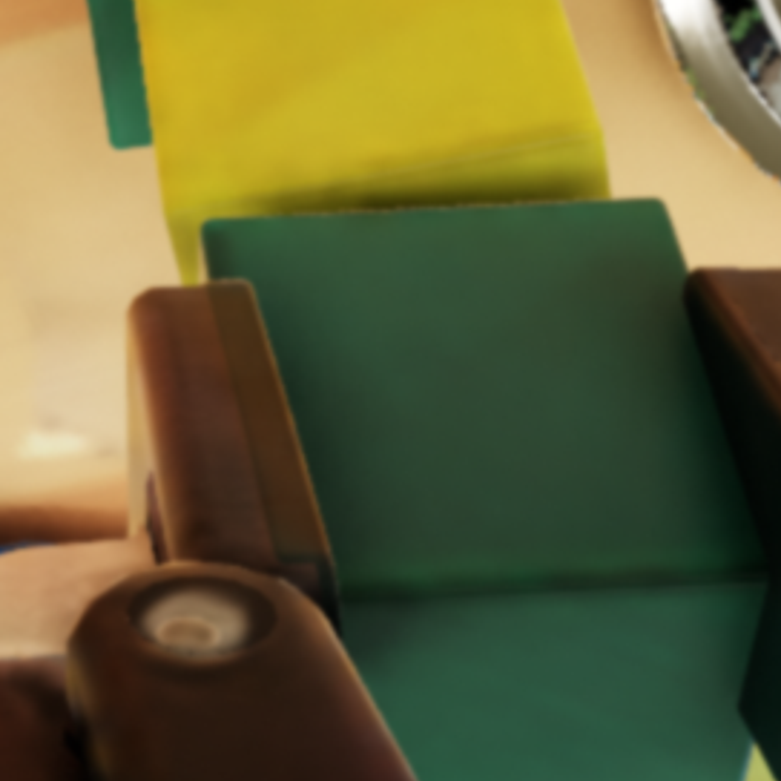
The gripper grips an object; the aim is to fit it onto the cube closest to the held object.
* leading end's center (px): (415, 361)

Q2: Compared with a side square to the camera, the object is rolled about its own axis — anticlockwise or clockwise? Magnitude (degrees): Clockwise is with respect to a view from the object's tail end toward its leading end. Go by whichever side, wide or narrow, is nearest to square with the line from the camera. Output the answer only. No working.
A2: clockwise, 13°

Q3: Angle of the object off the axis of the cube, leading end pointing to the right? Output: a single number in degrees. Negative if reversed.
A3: -1

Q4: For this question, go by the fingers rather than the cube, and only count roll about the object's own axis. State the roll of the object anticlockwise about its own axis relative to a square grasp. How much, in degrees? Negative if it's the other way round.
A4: +1
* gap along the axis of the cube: 4.7 mm

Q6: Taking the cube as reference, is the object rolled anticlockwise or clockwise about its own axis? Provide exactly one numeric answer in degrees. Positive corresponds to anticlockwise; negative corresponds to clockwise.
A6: -10

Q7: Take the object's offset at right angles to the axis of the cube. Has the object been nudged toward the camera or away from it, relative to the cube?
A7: Toward it

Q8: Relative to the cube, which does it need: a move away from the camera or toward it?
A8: away
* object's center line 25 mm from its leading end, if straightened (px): (487, 684)
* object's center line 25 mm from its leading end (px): (491, 685)
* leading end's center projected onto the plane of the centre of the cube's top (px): (403, 308)
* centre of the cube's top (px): (413, 334)
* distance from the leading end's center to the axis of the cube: 2.7 mm
